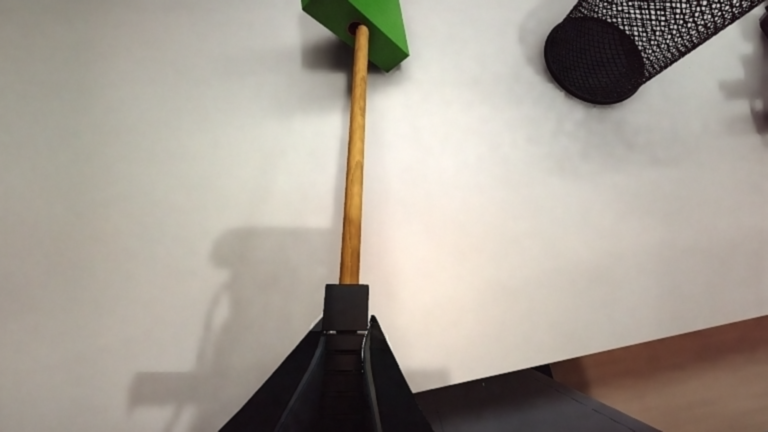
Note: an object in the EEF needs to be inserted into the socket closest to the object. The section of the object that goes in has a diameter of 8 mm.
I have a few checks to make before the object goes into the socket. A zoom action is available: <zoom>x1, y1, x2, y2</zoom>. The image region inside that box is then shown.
<zoom>310, 0, 410, 100</zoom>
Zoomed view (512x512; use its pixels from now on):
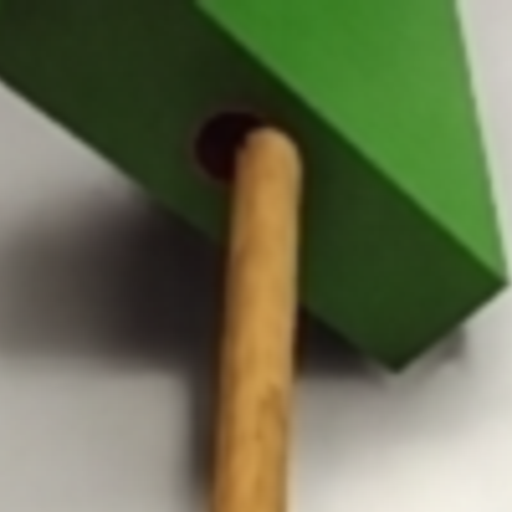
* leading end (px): (267, 157)
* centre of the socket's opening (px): (234, 148)
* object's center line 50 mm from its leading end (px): (252, 462)
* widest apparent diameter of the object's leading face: 70 px
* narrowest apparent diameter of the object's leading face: 63 px
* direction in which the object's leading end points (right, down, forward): [0.00, -0.93, 0.37]
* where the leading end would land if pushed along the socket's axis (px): (266, 147)
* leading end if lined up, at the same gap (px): (236, 158)
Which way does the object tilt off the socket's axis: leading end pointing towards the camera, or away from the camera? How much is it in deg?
away, 11°
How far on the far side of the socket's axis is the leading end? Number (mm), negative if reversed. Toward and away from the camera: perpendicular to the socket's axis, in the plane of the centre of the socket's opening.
1
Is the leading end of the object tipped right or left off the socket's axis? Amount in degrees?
right, 8°
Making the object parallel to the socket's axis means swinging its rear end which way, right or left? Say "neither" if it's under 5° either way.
right
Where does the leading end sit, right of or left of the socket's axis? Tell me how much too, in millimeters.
right, 4 mm
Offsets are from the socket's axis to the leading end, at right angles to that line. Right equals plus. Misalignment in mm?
4 mm
